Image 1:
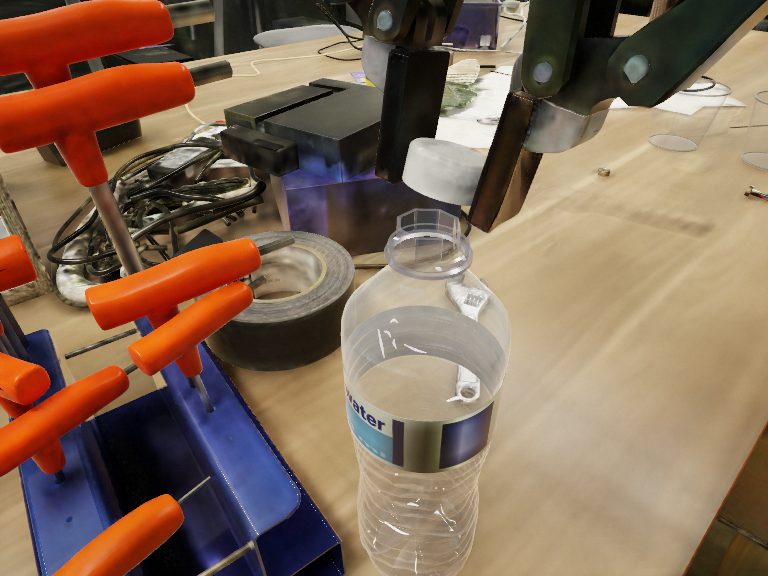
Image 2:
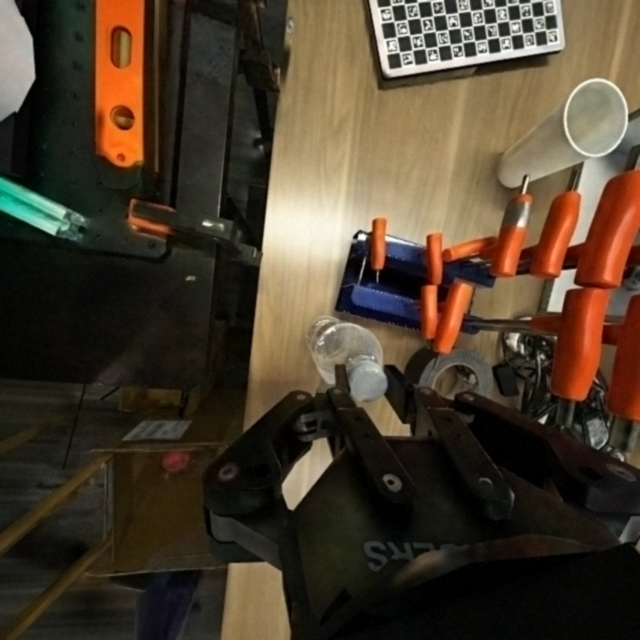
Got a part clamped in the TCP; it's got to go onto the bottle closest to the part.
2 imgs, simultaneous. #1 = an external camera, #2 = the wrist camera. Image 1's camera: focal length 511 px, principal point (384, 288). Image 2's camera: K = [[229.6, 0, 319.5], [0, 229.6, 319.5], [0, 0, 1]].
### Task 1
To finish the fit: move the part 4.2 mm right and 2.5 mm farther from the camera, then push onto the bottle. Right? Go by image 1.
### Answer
Not yet. That move goes the wrong way. Tilt the part's back end 13 degrees left and 9 degrees closer to the camera, pivoting on its leading end. Move the part 4.2 mm left and 2.5 mm farther from the camera. Then push it straight on.

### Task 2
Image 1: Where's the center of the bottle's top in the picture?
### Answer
(428, 223)

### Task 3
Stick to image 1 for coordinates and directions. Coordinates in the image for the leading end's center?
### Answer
(444, 188)

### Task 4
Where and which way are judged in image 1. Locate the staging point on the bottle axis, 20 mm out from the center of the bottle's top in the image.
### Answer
(432, 164)

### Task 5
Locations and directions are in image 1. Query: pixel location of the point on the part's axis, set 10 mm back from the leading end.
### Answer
(454, 155)

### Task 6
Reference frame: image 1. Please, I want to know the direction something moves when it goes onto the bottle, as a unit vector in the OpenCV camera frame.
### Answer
[0.00, 0.80, 0.60]

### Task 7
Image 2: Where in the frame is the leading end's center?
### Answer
(364, 377)

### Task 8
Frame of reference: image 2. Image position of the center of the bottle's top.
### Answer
(365, 370)

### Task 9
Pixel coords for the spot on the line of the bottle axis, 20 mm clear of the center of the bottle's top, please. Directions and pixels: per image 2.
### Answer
(374, 380)

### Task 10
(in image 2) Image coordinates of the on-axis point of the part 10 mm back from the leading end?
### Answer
(367, 386)

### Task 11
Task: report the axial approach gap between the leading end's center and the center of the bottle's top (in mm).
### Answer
13.9 mm

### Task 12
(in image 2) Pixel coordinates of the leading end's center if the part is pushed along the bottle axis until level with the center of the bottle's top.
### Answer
(358, 371)

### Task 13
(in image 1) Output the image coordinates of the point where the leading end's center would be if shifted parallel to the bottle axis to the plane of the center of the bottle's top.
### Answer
(441, 228)

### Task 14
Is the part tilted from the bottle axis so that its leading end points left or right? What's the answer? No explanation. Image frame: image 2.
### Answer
Right
